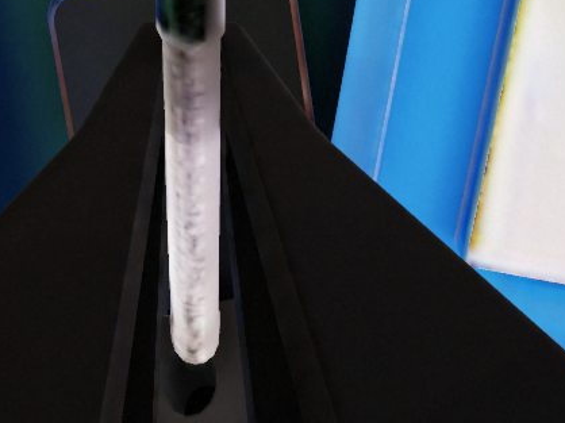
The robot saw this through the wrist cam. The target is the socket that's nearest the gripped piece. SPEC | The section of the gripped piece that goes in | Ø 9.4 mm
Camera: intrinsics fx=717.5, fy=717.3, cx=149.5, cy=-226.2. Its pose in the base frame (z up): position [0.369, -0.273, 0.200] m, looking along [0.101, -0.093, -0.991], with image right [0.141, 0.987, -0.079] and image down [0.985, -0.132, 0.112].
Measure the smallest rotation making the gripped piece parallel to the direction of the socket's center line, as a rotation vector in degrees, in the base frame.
[4, 12, 7]

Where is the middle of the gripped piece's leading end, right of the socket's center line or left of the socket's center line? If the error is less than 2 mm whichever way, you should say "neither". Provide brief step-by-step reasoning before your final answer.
Leading end at (195, 340), socket at (187, 377)
Gap along the axis ≈ 9.2 mm
Pushed straight in, it lands at (201, 353)
Its miss has a component of 14.5 px right
Scale that way ≈ 5.07 px/mm
Offset = 14.5 / 5.07 = 2.9 mm
=> Right

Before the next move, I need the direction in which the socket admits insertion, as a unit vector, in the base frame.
[0.85, 0.01, -0.53]

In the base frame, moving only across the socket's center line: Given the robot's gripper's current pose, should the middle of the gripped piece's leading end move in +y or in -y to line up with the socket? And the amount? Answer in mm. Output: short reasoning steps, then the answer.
Move right ≈ -2.9 mm, along [-0.01, 1.00, 0.01]
Move down in the image ≈ 3.6 mm, along [0.53, -0.01, 0.85]
y: -2.9 × 1.0 + 3.6 × -0.01 = -2.9 mm
=> -y, 2.9 mm

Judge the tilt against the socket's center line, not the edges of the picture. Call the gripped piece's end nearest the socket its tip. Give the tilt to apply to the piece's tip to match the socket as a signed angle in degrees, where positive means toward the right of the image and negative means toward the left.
+8°

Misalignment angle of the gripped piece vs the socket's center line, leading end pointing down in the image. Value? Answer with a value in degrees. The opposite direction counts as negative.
12

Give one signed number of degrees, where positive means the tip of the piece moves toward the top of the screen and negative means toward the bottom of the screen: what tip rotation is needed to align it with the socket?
12

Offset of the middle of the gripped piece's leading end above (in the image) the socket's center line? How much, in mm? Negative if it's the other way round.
3.6

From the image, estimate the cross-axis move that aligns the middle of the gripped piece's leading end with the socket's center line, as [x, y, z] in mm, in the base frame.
[1.9, -2.9, 3.0]

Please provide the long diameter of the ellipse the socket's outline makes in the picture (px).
73 px

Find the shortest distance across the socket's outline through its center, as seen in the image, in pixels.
56 px

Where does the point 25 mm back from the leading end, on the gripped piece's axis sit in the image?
(194, 261)

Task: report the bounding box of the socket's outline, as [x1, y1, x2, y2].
[159, 342, 215, 415]

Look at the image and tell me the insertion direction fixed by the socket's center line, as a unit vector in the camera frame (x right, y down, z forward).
[0.17, 0.78, 0.61]

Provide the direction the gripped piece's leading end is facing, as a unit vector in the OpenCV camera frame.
[0.03, 0.90, 0.44]

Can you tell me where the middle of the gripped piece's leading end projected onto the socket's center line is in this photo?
(180, 364)

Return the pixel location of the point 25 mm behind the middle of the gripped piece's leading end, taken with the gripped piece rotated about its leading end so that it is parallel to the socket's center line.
(175, 296)
